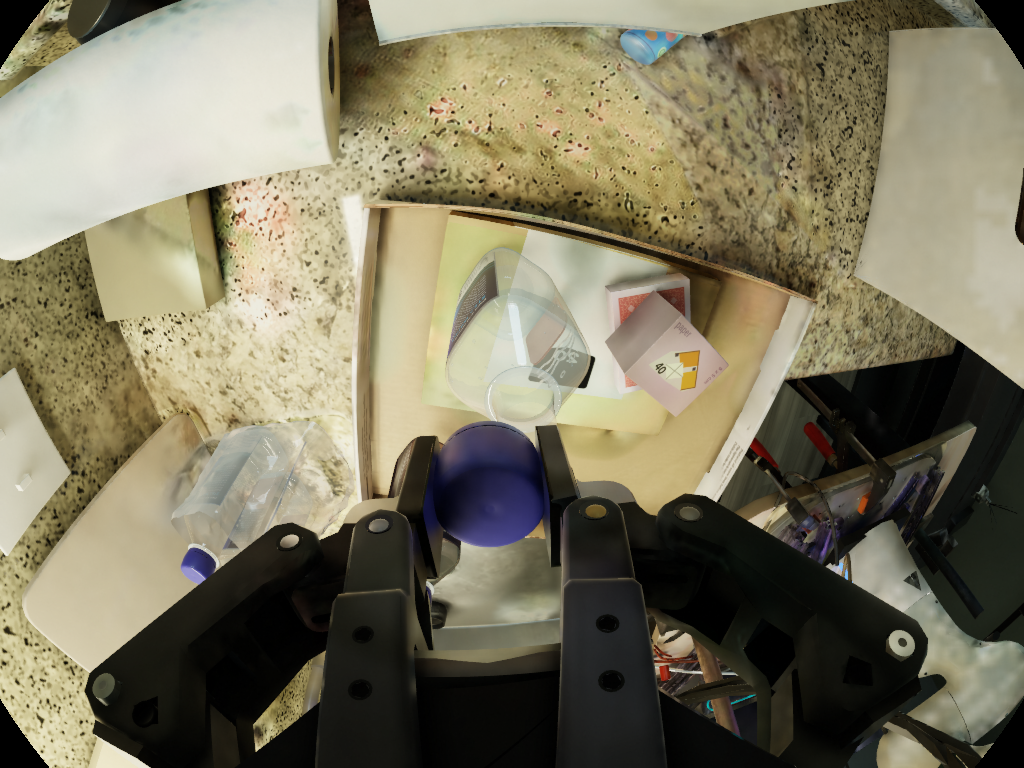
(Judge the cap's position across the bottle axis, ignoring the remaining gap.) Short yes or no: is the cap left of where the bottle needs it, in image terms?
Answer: Yes

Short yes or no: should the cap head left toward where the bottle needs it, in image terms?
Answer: No

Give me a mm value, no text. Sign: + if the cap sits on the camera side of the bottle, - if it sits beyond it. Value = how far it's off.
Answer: 15

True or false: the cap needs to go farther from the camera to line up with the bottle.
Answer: True

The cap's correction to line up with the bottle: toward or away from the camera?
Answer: Away

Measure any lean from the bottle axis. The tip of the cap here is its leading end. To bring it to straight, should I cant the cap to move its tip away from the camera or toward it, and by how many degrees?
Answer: Tip toward the camera, 10°

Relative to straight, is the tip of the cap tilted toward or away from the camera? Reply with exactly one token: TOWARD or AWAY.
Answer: AWAY
